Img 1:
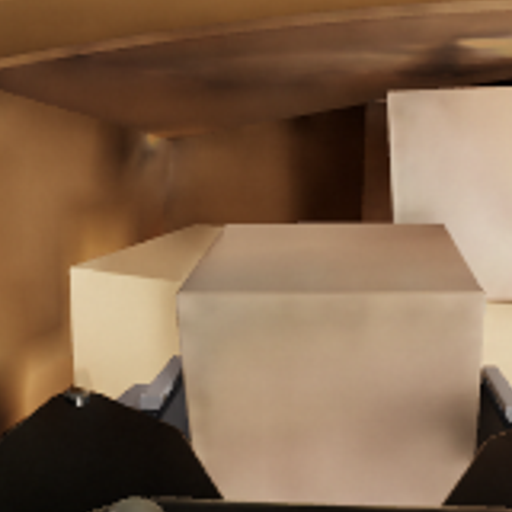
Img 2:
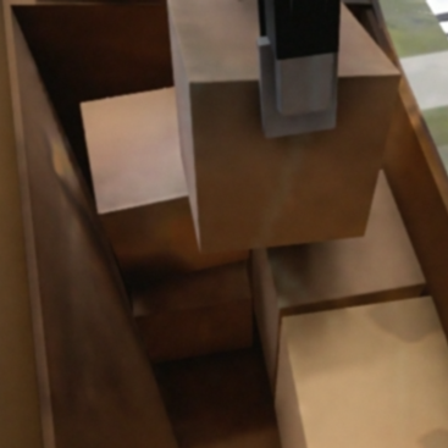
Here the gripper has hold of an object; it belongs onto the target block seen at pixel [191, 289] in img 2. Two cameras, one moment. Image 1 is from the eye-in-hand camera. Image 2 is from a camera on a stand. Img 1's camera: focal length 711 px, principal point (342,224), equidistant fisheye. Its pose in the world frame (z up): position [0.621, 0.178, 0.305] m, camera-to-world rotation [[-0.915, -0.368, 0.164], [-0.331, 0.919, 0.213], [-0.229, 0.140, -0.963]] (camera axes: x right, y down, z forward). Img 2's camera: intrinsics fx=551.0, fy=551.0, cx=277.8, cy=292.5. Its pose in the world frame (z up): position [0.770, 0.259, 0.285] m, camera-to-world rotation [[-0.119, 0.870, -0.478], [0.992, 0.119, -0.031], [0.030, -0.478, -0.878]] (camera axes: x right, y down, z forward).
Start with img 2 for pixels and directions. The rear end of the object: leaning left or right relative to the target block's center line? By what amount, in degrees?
5° right
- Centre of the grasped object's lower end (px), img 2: (266,194)
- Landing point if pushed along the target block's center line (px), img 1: (380,273)
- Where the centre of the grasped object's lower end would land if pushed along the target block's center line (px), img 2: (265,282)
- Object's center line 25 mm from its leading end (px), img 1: (338,363)
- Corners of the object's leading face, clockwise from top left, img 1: (225,223), (447,222), (438,412), (236,413)

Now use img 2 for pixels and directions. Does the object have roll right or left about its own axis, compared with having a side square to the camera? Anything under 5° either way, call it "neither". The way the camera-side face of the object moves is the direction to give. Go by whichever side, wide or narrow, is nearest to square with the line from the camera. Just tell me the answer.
Right
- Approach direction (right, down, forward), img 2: [-0.03, 0.48, 0.88]

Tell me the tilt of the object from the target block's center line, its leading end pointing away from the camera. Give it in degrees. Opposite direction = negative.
-15
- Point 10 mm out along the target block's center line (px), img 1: (386,180)
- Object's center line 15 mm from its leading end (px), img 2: (269,158)
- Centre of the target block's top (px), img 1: (391,178)
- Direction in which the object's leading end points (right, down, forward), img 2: [-0.08, 0.69, 0.72]
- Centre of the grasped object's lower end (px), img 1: (337,323)

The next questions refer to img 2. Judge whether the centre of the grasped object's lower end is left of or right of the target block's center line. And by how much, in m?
0.0343 m right
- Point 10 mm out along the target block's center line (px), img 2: (189,278)
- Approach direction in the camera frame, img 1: [0.23, -0.14, 0.96]
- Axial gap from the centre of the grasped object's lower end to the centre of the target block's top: 0.0651 m

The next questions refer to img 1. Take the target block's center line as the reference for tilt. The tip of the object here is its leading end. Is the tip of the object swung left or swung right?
It's swung left.

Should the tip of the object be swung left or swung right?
It should be swung right.

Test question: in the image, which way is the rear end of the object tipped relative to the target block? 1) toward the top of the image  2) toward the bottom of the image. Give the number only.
2

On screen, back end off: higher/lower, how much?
Lower, 6°
